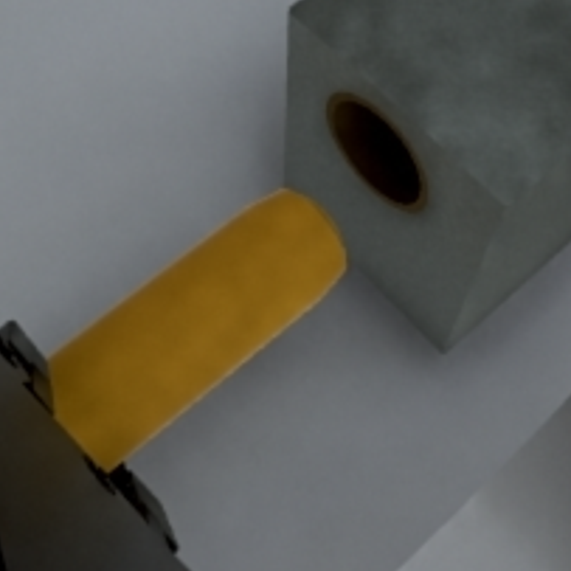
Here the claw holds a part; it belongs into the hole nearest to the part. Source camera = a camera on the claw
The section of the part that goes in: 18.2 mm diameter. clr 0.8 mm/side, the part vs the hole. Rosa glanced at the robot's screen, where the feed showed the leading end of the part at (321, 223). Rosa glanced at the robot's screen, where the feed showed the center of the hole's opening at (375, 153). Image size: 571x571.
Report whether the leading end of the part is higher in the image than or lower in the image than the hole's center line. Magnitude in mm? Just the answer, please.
Lower, 3.4 mm
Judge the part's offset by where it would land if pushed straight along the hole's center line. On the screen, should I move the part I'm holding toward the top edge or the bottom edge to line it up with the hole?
top
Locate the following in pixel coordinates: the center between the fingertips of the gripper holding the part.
(42, 440)
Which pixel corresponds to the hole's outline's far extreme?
(356, 169)
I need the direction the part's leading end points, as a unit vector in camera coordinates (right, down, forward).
[0.77, -0.61, 0.16]
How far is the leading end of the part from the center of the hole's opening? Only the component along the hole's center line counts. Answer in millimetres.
14.6 mm
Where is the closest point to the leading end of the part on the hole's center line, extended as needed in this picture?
(308, 205)
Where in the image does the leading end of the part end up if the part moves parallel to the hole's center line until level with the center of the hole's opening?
(388, 170)
